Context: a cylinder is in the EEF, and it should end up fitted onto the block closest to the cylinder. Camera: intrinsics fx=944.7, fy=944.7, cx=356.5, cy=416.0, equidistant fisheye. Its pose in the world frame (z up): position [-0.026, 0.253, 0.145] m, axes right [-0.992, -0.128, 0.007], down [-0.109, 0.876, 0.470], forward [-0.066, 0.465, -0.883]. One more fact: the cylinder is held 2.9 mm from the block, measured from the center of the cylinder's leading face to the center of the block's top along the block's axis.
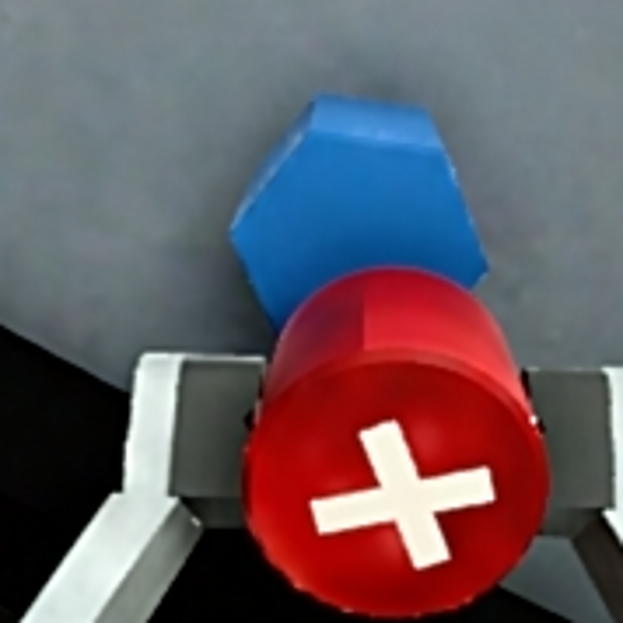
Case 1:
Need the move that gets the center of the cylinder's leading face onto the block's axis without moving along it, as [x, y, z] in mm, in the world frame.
[6.1, -15.9, 0.0]
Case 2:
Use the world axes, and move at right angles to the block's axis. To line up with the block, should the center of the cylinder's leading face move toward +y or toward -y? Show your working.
Move to the right ≈ -2.8 mm, along [-0.98, -0.20, 0.00]
Move away from the viewer ≈ -16.8 mm, along [-0.20, 0.98, 0.00]
y: -2.8 × -0.2 + -16.8 × 0.98 = -15.9 mm
Answer: -y
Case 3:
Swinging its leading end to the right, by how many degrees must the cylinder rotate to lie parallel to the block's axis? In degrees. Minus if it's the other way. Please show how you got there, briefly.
Leading end at (391, 382)
30 mm back along its center line: (395, 494)
If it were straight, that would be at (403, 512)
The difference has a component of 6.7 px to the left
At about 9.99 px/mm, that's 6.7 / 9.99 = 0.7 mm
Its tail end leans asin(0.7 / 30) = 1° that way, so its leading end points to the right
Answer: -1
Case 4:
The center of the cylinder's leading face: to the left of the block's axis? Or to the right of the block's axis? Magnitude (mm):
Right, 2.8 mm
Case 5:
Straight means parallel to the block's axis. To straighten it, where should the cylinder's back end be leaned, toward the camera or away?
It should be leaned away from the camera.
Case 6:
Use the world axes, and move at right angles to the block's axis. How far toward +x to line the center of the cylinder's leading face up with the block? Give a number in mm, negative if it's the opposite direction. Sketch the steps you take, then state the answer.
Move to the right ≈ -2.8 mm, along [-0.98, -0.20, 0.00]
Move away from the viewer ≈ -16.8 mm, along [-0.20, 0.98, 0.00]
x: -2.8 × -0.98 + -16.8 × -0.2 = 6.1 mm
Answer: 6.1
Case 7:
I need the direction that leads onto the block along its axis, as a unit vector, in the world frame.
[0.00, 0.00, -1.00]
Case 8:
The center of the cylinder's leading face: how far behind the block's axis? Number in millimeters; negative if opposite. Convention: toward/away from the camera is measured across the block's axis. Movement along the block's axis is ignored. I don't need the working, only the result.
16.8
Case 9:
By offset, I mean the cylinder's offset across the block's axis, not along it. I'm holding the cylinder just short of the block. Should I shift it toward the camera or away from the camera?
I should shift it toward the camera.
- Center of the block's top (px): (360, 252)
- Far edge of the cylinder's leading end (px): (398, 488)
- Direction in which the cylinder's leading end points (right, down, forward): [0.02, -0.40, 0.91]
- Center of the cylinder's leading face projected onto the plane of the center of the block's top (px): (390, 372)
